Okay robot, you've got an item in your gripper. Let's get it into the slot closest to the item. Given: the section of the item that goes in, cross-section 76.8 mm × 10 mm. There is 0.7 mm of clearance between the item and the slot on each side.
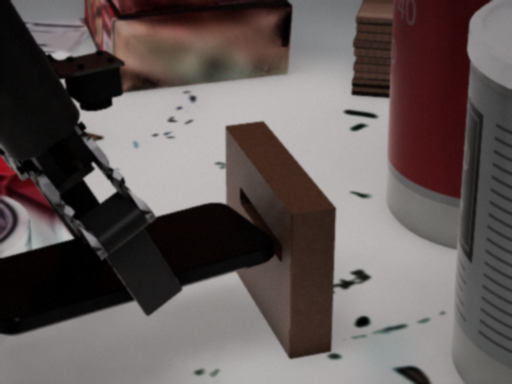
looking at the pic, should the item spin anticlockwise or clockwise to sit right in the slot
clockwise
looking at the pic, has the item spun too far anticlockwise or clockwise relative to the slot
anticlockwise
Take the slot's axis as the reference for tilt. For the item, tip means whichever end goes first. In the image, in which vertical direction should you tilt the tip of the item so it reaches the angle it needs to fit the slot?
Down
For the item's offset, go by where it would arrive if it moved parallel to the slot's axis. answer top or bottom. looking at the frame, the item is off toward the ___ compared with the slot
bottom
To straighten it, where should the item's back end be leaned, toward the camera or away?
It should be leaned away from the camera.
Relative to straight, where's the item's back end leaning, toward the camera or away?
It's leaning toward the camera.
